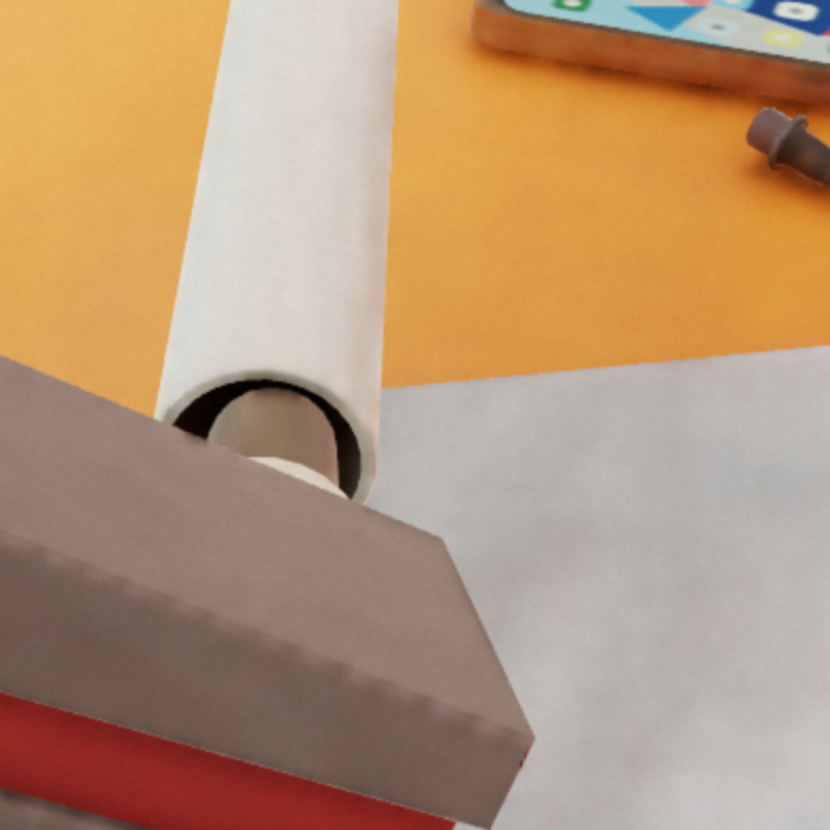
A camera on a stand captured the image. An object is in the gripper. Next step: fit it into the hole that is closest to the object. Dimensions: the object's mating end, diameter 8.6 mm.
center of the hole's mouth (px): (261, 466)
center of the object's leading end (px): (271, 448)
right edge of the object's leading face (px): (336, 455)
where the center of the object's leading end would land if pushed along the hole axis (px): (274, 425)
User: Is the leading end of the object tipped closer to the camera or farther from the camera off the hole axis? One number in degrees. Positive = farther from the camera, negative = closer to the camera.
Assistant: +16.2
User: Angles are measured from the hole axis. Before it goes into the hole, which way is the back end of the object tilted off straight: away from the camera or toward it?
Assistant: The back end is tilted 16.2° toward the camera.
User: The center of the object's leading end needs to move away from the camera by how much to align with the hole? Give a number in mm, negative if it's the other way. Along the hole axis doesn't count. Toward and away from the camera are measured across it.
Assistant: +3.3
